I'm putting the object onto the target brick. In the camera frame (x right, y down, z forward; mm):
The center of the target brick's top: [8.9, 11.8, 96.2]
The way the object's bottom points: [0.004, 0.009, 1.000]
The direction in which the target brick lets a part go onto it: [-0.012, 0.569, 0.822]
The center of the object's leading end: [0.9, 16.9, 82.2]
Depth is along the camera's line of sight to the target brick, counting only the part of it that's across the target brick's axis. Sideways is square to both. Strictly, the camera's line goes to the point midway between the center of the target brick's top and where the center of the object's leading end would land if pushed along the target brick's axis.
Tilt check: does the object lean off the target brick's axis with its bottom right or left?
Left

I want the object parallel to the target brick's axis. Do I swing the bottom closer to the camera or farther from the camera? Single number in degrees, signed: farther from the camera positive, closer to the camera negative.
-34

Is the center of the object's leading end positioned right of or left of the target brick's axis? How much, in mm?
6.2 mm left

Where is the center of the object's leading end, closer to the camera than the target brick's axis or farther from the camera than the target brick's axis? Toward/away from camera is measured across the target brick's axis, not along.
Closer
